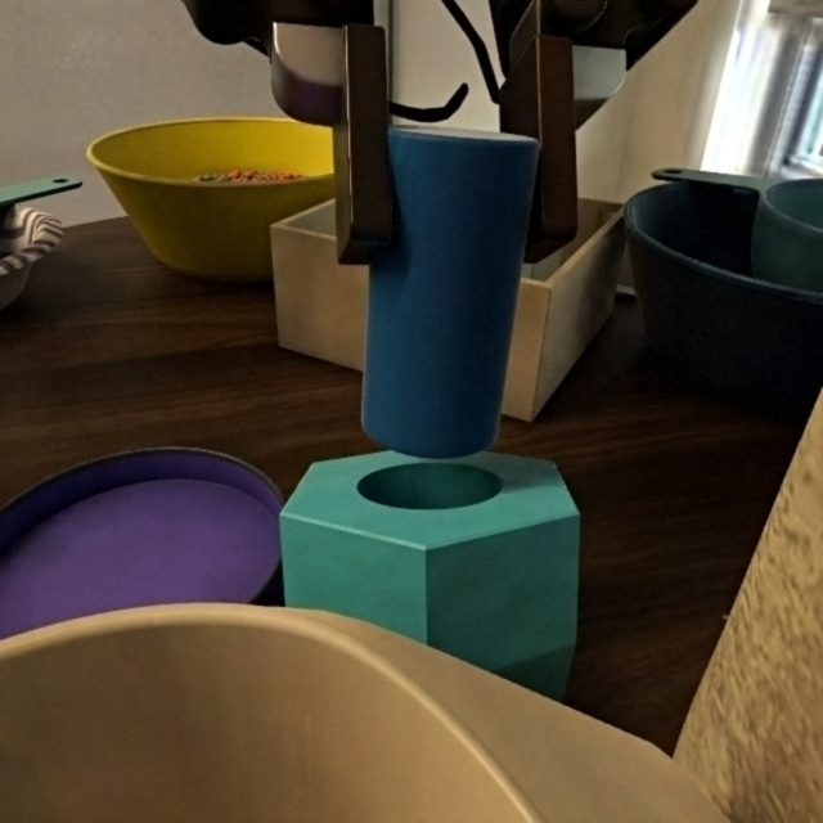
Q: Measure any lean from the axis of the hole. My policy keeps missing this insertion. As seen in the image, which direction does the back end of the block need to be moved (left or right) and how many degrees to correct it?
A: Left, 6 degrees
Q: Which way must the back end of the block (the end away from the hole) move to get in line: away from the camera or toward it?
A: Away from the camera
